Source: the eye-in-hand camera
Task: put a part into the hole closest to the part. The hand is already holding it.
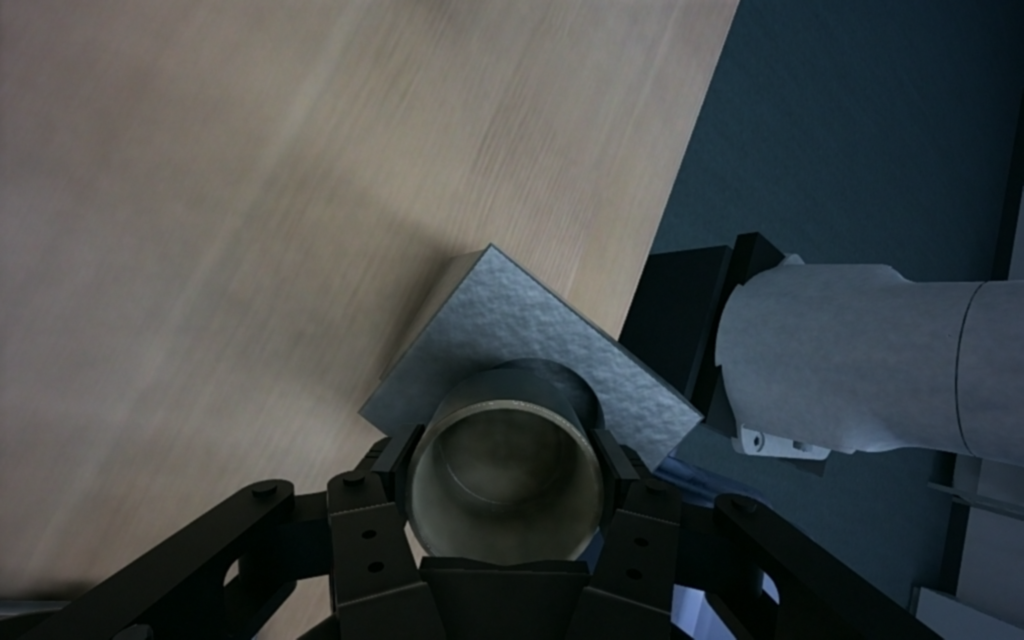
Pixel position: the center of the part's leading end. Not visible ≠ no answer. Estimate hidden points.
[505, 441]
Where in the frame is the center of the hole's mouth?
[530, 429]
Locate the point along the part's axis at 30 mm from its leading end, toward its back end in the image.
[504, 481]
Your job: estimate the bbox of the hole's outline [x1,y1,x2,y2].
[458, 357, 605, 498]
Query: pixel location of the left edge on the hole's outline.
[458, 420]
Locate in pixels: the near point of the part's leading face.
[513, 368]
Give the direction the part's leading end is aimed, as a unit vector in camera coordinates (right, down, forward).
[-0.01, -0.14, 0.99]
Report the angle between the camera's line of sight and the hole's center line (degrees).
21.6°
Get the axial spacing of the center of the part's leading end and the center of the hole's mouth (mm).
13.1 mm
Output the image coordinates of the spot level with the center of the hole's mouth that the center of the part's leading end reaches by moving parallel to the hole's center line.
[507, 428]
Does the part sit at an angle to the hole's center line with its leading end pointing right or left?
Left
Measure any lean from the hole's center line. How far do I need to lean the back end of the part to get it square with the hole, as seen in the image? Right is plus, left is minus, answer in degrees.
-3.9°
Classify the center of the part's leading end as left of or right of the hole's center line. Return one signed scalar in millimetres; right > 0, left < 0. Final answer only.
-9.1
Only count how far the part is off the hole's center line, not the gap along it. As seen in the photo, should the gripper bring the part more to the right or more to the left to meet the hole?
It should bring it more to the right.
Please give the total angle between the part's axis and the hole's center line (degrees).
3.9°
